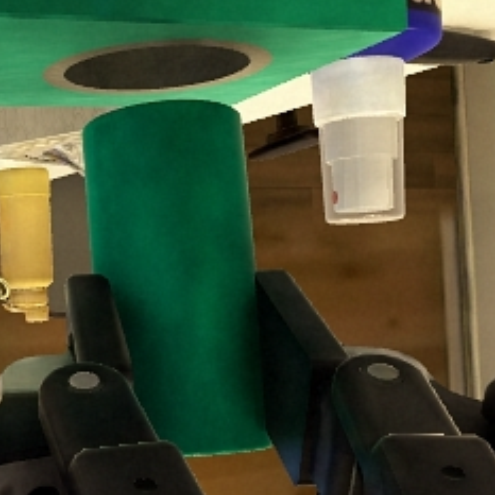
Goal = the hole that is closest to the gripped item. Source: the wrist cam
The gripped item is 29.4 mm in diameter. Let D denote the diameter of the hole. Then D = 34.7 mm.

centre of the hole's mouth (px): (156,69)
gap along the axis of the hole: 10.8 mm
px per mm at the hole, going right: 5.4

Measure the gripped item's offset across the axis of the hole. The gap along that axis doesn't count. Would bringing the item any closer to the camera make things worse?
Yes
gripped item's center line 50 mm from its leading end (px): (183,396)

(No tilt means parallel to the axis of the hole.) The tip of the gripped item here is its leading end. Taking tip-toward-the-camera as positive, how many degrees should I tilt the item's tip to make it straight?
7 degrees
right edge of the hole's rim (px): (250,62)

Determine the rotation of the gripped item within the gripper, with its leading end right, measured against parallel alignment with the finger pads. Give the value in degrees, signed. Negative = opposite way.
-2
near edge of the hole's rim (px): (154,46)
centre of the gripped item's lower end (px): (160,124)
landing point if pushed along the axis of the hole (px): (157,65)
